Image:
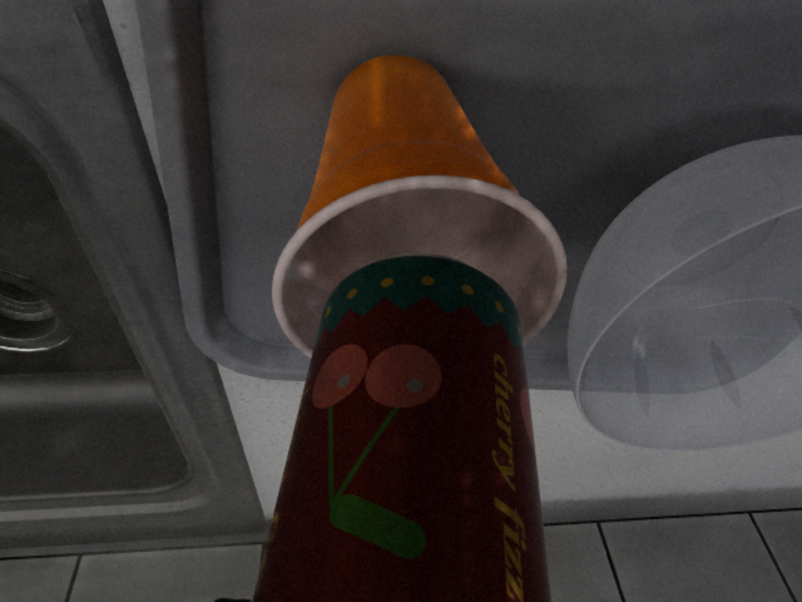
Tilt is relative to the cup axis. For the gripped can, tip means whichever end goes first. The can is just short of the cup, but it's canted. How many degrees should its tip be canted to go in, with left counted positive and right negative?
+9°

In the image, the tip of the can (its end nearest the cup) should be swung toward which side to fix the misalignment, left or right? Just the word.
left

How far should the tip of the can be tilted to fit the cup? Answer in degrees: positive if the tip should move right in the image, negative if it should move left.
-9°

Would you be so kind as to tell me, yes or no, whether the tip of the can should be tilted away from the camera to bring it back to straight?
No

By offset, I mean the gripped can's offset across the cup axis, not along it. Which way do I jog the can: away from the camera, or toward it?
away

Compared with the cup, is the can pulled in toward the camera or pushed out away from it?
Pulled in
